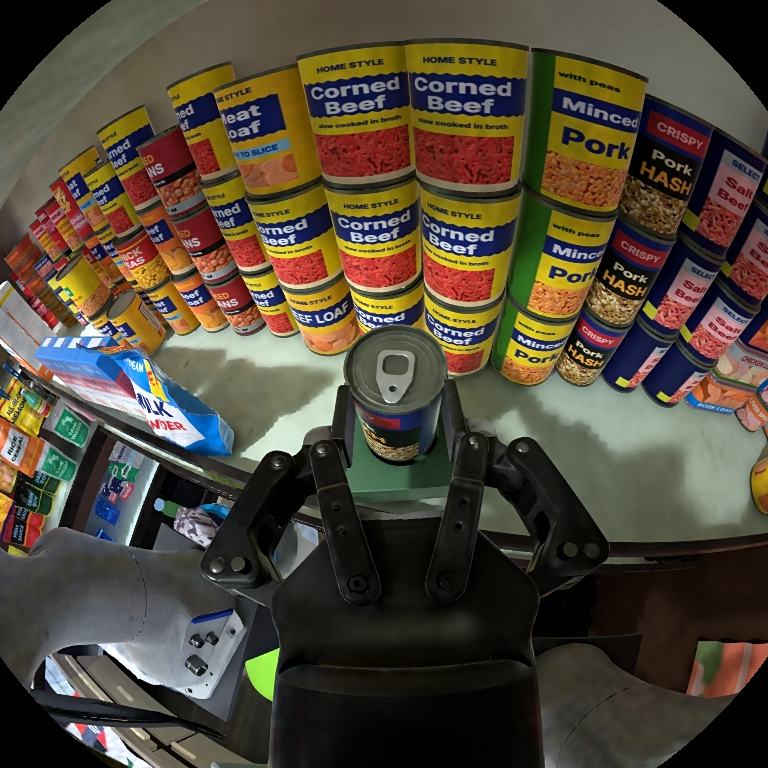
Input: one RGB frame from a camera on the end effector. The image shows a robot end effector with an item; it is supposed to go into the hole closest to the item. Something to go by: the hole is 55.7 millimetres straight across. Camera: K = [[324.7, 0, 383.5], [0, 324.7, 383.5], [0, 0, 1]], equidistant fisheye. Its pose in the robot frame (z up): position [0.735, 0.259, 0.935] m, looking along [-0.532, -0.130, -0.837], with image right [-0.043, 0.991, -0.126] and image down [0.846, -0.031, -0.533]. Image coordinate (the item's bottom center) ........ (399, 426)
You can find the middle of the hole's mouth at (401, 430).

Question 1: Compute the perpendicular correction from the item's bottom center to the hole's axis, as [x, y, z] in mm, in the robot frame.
[0.1, 0.6, 0.0]
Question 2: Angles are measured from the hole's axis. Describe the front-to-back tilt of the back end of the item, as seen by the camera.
Leaning toward the camera
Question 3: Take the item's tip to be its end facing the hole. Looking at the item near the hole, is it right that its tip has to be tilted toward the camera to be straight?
Yes
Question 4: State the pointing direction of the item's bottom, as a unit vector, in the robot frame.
[-0.05, -0.06, -1.00]
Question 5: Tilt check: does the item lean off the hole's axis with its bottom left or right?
Left
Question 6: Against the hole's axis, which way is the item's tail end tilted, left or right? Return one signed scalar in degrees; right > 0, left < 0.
3
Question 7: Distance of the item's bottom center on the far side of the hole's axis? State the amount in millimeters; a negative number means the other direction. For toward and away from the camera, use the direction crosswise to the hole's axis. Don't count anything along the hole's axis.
0.2
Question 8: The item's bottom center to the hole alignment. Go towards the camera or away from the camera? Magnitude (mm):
Towards, 0.2 mm
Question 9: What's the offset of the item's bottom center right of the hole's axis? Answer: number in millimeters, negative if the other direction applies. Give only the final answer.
-0.6
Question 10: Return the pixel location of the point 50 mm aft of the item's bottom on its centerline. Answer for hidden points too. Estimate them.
(397, 394)
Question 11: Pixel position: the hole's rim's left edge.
(364, 437)
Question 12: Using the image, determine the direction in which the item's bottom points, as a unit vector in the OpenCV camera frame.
[0.07, 0.49, 0.87]
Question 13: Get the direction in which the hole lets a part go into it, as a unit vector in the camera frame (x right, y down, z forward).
[0.13, 0.53, 0.84]
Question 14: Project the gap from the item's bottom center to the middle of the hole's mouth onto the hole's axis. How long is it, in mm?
7.3 mm
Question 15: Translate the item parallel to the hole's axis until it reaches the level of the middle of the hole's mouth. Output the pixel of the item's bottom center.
(400, 430)
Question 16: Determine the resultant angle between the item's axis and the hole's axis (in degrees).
4 degrees
